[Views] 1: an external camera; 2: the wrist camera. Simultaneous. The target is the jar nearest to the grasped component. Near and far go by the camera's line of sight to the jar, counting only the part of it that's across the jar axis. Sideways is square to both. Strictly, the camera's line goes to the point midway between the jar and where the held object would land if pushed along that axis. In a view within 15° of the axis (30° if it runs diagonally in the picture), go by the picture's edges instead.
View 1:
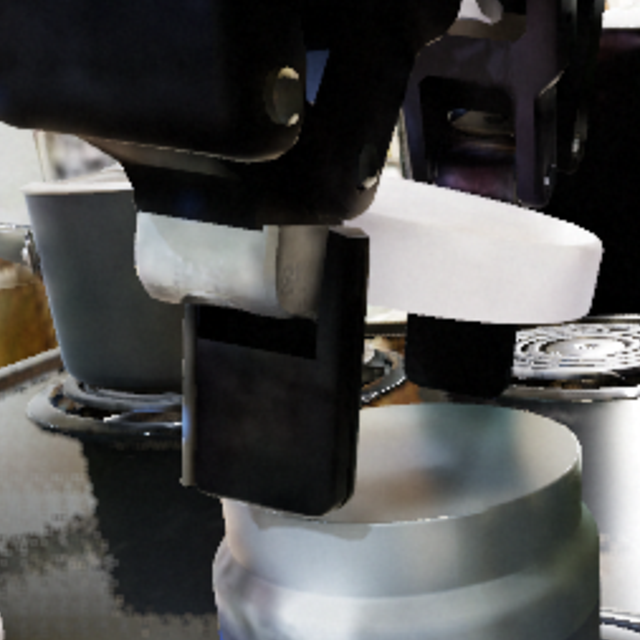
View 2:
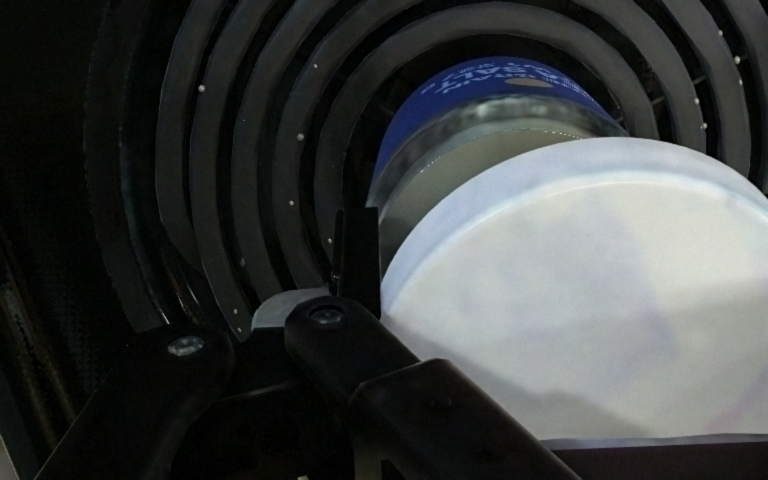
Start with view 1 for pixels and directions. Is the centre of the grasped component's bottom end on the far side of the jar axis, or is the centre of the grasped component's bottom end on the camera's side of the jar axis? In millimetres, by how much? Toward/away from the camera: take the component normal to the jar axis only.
Far side, 7 mm
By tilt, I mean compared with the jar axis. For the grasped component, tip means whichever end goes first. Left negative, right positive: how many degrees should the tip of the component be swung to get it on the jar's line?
14°
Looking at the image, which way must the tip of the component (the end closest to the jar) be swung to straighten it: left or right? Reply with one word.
right
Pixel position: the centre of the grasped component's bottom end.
(391, 266)
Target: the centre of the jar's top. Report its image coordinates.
(405, 450)
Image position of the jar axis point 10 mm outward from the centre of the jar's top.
(400, 391)
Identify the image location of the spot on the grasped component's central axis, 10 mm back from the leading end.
(400, 203)
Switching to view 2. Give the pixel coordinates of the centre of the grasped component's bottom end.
(581, 328)
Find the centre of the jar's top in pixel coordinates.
(523, 282)
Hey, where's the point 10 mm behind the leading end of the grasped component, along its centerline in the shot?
(596, 368)
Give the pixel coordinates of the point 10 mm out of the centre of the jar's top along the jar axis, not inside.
(528, 300)
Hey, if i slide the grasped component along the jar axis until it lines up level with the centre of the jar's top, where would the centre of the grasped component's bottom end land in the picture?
(556, 268)
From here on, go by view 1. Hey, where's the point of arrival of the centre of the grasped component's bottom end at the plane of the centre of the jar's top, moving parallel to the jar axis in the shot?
(406, 437)
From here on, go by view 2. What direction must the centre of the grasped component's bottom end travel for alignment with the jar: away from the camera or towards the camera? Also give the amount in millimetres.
0 mm
